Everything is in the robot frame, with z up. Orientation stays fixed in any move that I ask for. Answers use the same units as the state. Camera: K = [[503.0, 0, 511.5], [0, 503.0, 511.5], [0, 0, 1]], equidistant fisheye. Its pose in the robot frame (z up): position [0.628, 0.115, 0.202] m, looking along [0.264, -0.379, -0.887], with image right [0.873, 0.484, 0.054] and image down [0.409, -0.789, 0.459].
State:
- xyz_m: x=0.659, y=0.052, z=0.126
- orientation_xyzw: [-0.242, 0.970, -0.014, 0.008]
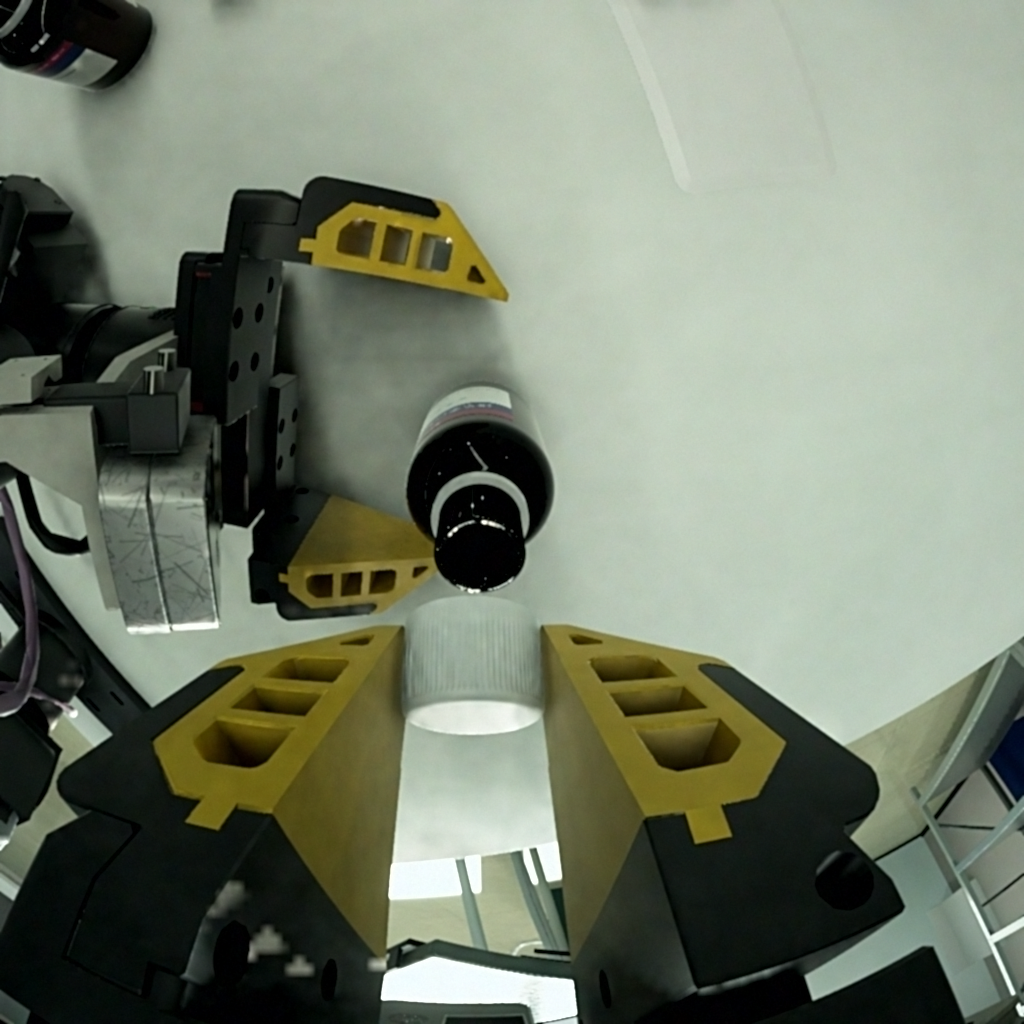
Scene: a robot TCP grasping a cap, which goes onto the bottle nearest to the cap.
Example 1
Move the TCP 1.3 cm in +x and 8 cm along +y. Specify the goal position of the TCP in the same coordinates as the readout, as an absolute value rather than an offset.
x=0.672, y=0.132, z=0.126
